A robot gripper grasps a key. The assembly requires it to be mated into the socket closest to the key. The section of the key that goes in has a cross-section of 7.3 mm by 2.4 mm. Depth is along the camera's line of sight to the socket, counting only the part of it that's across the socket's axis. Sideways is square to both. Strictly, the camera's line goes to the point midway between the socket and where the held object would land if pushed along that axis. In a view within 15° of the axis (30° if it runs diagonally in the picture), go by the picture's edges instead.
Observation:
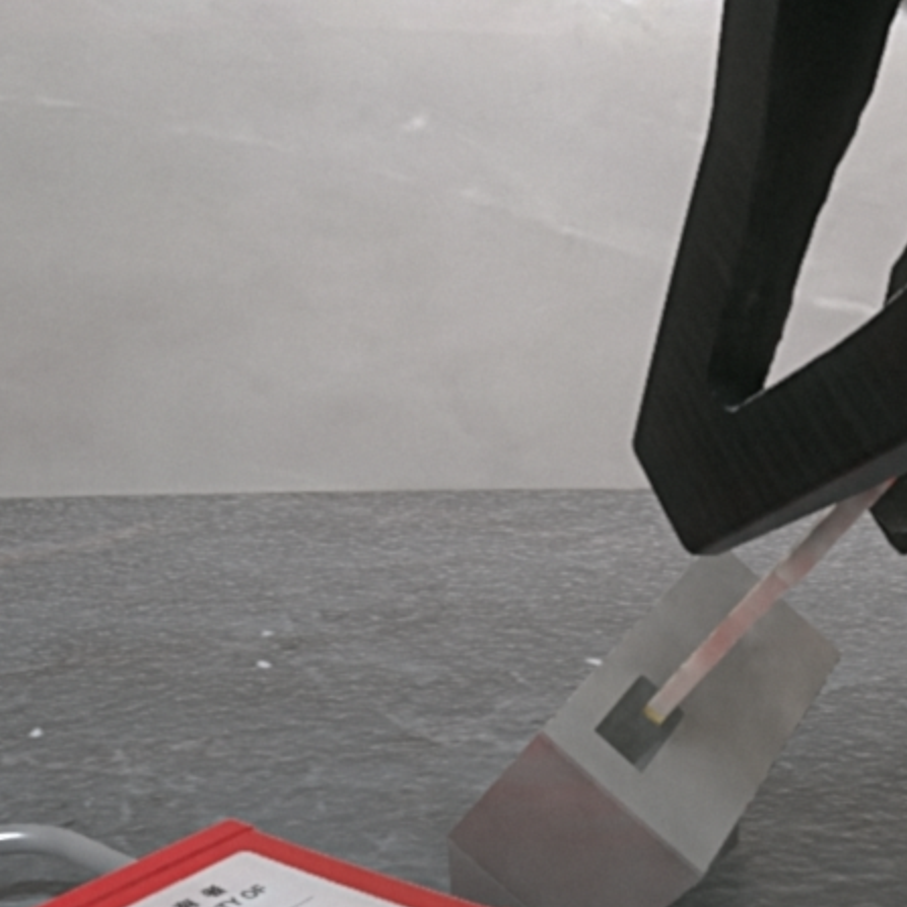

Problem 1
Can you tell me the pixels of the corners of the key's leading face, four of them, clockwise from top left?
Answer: (662, 686), (678, 699), (651, 732), (635, 718)
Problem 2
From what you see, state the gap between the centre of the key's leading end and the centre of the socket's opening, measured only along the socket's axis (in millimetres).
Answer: 1.3 mm
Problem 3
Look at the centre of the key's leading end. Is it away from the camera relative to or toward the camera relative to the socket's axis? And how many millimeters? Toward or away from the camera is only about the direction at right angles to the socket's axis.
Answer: Away, 1.9 mm
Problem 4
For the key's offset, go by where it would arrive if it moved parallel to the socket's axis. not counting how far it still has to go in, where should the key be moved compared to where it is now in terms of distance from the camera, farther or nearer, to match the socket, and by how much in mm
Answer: nearer, 1.9 mm
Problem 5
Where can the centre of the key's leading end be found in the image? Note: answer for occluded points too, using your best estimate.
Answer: (657, 708)
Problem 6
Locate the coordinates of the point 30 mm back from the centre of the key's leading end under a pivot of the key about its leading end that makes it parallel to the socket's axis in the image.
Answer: (812, 554)
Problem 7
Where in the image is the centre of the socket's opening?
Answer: (641, 721)
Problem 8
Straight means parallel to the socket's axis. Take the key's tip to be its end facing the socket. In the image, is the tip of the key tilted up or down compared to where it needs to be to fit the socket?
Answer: down
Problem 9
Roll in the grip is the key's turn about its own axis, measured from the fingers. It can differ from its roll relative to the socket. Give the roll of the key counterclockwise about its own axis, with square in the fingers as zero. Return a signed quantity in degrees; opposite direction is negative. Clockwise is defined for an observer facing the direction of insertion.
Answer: 31
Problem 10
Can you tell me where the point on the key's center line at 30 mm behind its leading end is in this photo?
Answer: (808, 547)
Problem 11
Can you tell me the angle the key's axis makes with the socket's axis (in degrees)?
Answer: 2°
